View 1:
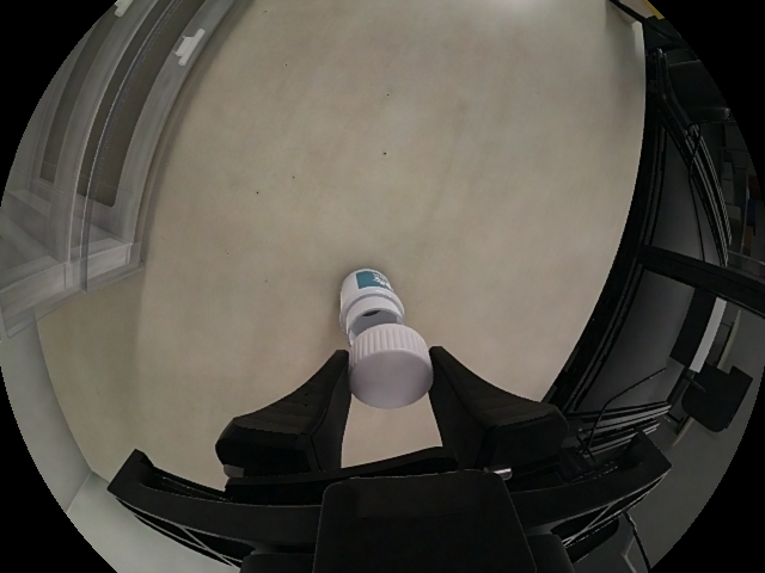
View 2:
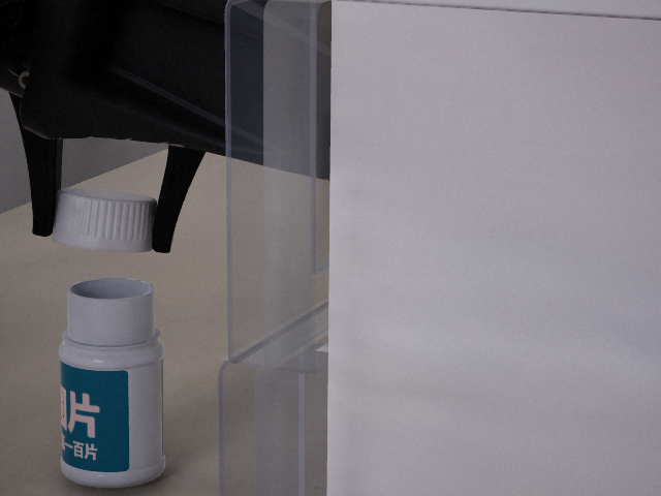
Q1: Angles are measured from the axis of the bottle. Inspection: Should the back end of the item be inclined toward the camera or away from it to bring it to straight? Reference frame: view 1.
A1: The back end should be inclined 5° toward the camera.

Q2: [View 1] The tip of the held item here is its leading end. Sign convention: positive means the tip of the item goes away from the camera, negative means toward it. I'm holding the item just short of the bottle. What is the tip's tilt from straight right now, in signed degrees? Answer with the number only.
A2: -5

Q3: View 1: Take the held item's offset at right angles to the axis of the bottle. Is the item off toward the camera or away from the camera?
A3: away from the camera

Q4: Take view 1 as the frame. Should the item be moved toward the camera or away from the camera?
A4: toward the camera

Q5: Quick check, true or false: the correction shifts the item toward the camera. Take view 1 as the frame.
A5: True

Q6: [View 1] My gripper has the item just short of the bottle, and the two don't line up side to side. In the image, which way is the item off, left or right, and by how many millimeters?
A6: Right, 2.2 mm

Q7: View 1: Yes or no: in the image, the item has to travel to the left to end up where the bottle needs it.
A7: Yes

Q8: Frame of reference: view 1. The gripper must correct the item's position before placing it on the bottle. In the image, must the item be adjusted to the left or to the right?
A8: To the left

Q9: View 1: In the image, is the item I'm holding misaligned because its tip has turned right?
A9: Yes

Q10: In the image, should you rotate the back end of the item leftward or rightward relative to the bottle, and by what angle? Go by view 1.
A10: Rightward, 7°
